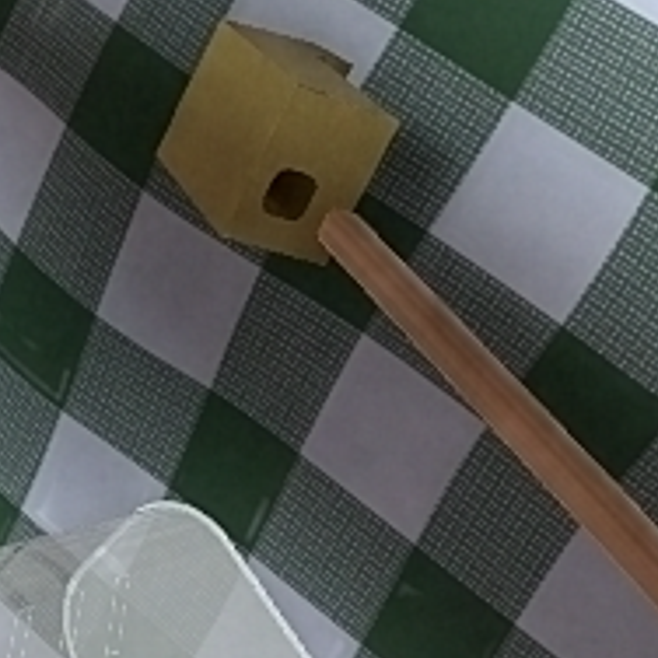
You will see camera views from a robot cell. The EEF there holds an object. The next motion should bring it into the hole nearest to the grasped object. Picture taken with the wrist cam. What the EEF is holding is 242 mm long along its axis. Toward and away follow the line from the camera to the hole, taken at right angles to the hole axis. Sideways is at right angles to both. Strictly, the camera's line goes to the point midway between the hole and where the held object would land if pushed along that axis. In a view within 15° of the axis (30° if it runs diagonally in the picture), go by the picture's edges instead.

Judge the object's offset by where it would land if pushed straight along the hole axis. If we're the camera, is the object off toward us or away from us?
toward us
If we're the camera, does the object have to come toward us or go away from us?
away from us
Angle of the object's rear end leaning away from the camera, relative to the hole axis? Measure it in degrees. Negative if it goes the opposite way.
+12
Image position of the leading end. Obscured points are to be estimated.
[334, 223]
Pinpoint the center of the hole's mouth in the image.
[289, 195]
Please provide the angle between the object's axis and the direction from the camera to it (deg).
47
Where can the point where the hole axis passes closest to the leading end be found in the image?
[338, 246]
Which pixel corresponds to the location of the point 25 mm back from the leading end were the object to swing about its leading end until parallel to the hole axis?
[404, 295]
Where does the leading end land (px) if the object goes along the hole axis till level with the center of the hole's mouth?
[285, 173]
